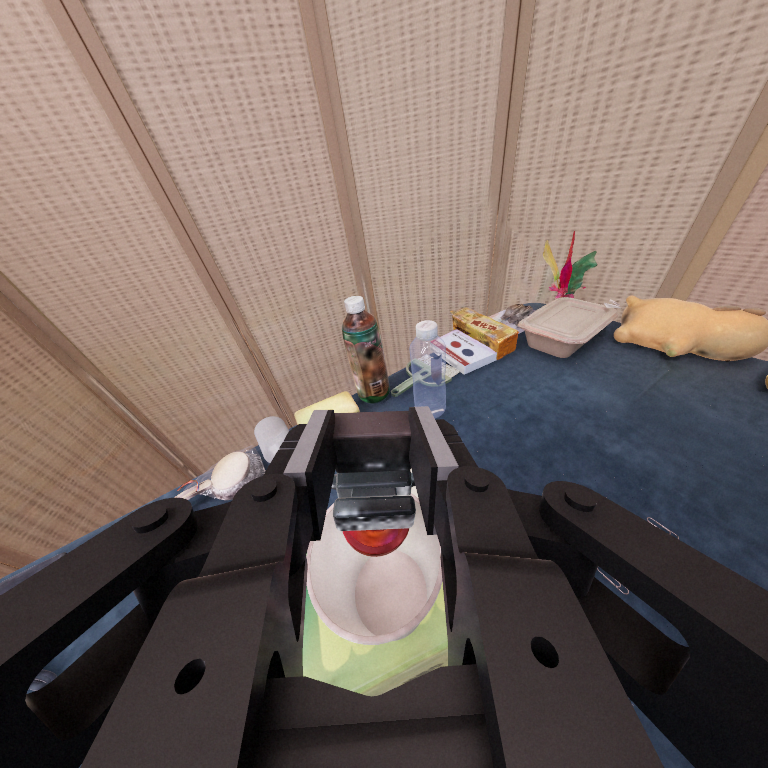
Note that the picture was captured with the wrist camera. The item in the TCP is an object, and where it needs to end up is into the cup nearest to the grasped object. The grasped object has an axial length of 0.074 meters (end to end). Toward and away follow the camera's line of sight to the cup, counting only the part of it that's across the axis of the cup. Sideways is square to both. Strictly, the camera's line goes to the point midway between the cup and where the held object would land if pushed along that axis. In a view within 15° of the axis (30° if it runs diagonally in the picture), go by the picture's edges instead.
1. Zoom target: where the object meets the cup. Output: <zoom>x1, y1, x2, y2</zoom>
<zoom>220, 320, 570, 670</zoom>
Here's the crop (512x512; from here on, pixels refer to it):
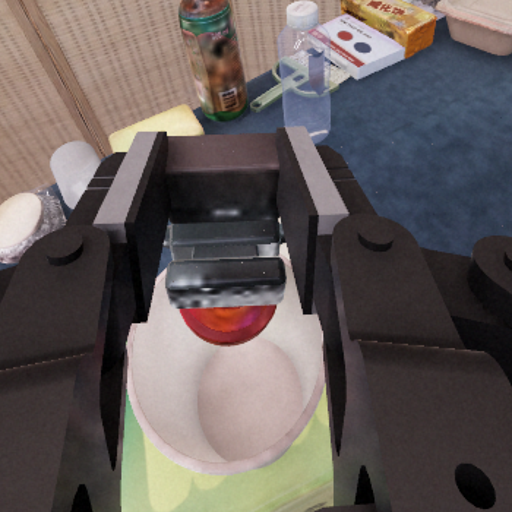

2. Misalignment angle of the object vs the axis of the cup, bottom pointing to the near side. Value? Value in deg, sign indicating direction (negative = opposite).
-4

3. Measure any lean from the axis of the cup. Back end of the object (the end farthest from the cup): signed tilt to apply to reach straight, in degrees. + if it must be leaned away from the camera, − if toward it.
4°

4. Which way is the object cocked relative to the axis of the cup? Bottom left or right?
left

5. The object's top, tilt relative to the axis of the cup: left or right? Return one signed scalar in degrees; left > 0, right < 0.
-7

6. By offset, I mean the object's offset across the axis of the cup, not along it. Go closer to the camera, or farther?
Closer.

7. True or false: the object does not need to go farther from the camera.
True

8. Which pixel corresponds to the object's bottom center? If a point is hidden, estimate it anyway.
(228, 291)

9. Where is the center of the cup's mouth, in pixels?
(225, 333)

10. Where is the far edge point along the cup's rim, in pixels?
(195, 254)

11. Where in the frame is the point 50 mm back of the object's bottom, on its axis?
(224, 215)

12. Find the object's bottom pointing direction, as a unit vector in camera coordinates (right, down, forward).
[0.00, 0.76, 0.64]

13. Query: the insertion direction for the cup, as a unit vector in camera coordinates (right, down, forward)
[0.14, 0.76, 0.63]

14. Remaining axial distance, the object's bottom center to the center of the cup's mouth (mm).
9 mm

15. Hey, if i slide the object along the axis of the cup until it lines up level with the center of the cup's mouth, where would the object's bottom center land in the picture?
(232, 302)

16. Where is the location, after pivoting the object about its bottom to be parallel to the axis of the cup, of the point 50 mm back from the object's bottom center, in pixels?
(200, 215)
